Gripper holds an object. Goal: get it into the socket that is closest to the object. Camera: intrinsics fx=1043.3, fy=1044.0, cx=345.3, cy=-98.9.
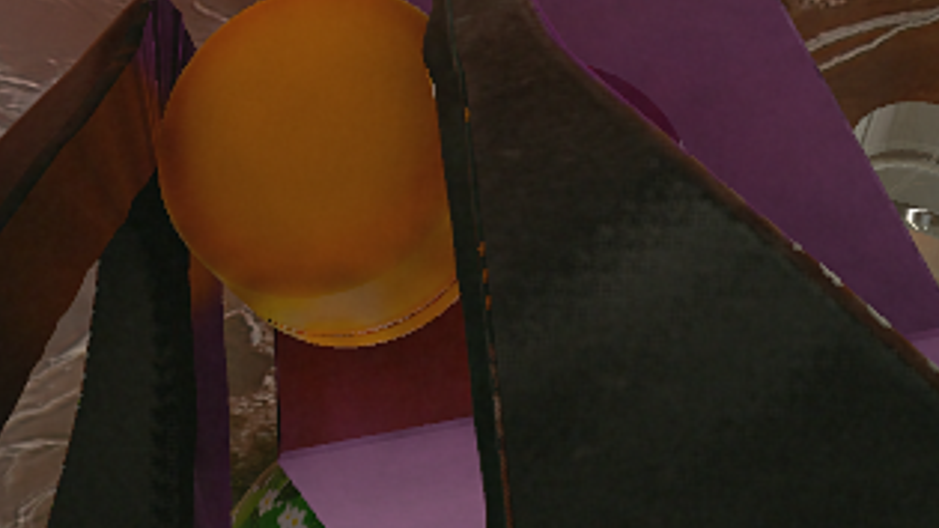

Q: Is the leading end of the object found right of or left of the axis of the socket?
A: left
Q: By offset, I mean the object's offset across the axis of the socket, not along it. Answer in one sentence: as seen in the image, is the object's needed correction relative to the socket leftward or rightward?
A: Its needed correction is rightward.
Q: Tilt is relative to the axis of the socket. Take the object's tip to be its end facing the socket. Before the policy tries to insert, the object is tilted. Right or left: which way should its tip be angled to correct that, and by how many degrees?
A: Left, 4 degrees
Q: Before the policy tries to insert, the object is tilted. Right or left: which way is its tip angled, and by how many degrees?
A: Right, 4 degrees
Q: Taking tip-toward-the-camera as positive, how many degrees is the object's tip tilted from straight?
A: -10 degrees
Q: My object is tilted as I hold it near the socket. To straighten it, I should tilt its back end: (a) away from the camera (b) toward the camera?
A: a
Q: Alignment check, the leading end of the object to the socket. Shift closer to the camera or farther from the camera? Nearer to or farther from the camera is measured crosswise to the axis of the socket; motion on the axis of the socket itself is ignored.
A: farther
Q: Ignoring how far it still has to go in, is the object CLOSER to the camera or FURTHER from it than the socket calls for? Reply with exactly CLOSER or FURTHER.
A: CLOSER
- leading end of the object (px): (355, 189)
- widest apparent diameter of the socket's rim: 296 px
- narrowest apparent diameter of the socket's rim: 256 px
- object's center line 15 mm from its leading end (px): (313, 128)
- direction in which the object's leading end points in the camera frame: [0.26, 0.58, 0.77]
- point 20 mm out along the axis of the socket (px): (513, 59)
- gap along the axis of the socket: 9.3 mm
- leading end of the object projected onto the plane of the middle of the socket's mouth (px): (374, 236)
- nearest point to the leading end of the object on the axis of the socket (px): (526, 125)
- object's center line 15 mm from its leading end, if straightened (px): (319, 100)
